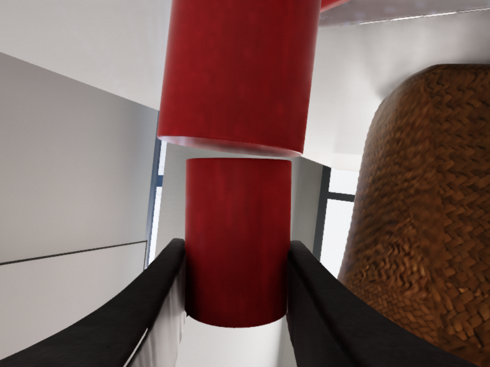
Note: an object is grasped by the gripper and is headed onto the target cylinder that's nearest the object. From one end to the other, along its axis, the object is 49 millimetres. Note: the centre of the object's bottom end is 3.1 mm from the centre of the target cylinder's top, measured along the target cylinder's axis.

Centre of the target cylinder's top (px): (230, 148)
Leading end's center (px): (238, 160)
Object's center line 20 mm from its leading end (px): (237, 219)
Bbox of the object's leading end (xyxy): [185, 157, 291, 162]
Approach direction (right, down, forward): [0.12, -0.99, -0.02]
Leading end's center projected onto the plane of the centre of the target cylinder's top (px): (239, 150)
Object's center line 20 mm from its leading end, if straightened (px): (231, 219)
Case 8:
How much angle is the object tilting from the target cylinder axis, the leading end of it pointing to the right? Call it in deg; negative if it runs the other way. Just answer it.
-6
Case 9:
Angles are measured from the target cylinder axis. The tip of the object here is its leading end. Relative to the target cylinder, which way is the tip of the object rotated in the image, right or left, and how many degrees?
Left, 6 degrees
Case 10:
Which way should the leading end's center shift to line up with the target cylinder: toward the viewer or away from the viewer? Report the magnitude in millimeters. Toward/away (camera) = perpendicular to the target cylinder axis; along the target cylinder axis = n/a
Unclear from this view: somewhere between 10.0 mm toward and 6.0 mm away. A closer look or another angle would help.
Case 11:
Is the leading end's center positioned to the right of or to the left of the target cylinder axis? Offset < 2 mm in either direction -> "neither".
Right
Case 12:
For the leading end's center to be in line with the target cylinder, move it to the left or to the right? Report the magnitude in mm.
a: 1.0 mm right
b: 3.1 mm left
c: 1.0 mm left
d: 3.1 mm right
b
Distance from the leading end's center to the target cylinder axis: 7.9 mm
